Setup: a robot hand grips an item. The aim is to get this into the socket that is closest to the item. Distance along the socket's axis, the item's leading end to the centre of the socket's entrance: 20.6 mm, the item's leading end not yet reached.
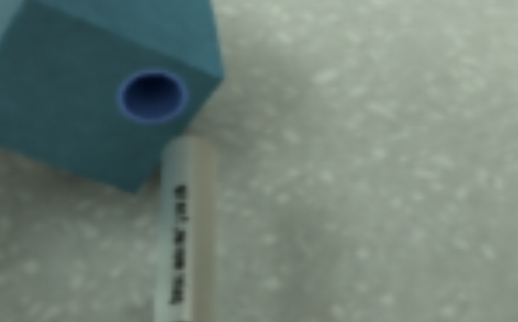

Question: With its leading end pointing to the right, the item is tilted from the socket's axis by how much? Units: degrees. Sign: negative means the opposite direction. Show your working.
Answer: Leading end at (189, 152)
30 mm back along its center line: (187, 264)
If it were straight, that would be at (204, 264)
The difference has a component of 17.0 px to the left
At about 5.52 px/mm, that's 17.0 / 5.52 = 3.1 mm
Its rear end leans asin(3.1 / 30) = 6° that way, so its leading end points to the right
Answer: 6

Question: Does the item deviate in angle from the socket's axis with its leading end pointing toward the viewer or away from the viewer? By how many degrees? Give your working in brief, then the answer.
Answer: Leading end at (189, 152)
30 mm back along its center line: (187, 264)
If it were straight, that would be at (204, 264)
The difference has a component of 1.6 px toward the viewer
At about 3.62 px/mm, that's 1.6 / 3.62 = 0.4 mm
Its rear end leans asin(0.4 / 30) = 1° that way, so its leading end points away from the viewer
Answer: away, 1°

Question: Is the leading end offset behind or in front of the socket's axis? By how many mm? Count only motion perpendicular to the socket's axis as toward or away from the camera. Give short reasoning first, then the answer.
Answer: Leading end at (189, 152), socket at (152, 97)
Gap along the axis ≈ 20.6 mm
Pushed straight in, it lands at (180, 86)
Its miss has a component of 7.6 px toward the viewer
Scale that way ≈ 3.6 px/mm
Offset = 7.6 / 3.6 = 2.1 mm
Answer: in front, 2.1 mm

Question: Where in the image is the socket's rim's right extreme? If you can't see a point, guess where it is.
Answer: (182, 93)

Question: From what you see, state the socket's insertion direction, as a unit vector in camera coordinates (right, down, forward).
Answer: [-0.13, -0.70, 0.70]

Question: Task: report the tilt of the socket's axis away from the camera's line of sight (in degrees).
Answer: 40°

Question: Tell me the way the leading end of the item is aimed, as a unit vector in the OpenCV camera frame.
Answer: [-0.03, -0.70, 0.71]
